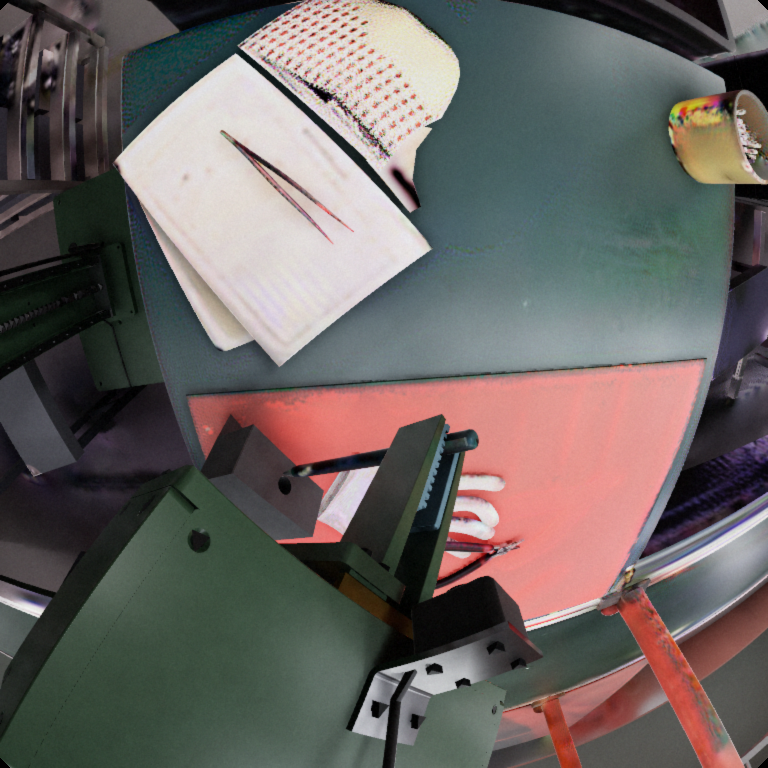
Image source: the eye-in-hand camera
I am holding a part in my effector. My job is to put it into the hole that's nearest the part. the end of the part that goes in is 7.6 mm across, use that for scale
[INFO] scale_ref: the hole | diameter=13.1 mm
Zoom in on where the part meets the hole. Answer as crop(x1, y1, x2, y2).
crop(250, 420, 350, 520)
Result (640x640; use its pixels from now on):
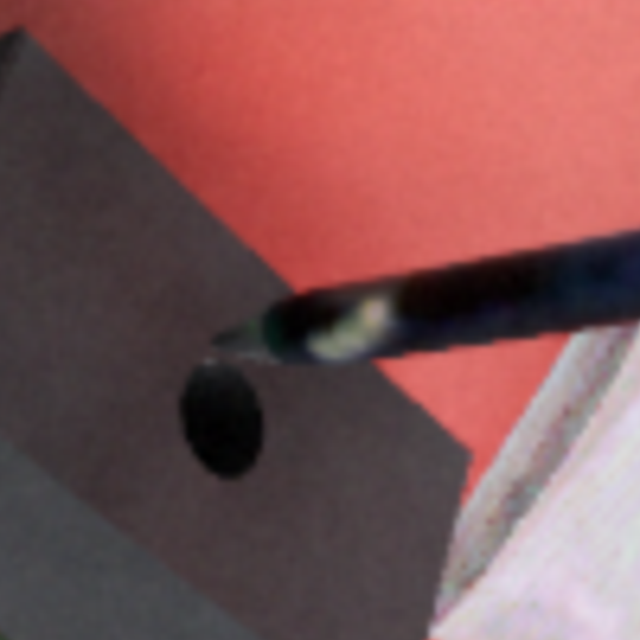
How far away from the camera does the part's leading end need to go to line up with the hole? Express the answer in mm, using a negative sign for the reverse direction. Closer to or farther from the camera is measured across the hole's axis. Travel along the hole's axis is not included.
3.3
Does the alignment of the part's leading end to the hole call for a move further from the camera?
Yes
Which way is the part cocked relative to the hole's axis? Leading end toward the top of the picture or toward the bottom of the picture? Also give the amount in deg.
Up, 3°
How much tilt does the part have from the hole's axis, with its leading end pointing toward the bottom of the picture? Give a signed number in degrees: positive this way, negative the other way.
-3
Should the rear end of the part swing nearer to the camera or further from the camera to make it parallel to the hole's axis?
Further
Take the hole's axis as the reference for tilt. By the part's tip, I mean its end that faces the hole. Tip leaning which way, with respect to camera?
Away from the camera.
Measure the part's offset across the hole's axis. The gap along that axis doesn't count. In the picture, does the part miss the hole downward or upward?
It misses upward in the picture.
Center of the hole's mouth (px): (222, 419)
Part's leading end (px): (217, 342)
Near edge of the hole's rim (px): (182, 428)
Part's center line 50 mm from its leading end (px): (520, 295)
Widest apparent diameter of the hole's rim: 122 px
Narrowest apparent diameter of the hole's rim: 80 px
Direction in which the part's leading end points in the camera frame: [-0.74, 0.26, 0.62]
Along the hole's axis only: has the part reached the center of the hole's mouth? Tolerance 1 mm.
No
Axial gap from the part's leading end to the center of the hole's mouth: 4.8 mm
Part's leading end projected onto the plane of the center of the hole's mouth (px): (185, 350)
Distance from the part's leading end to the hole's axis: 8.7 mm
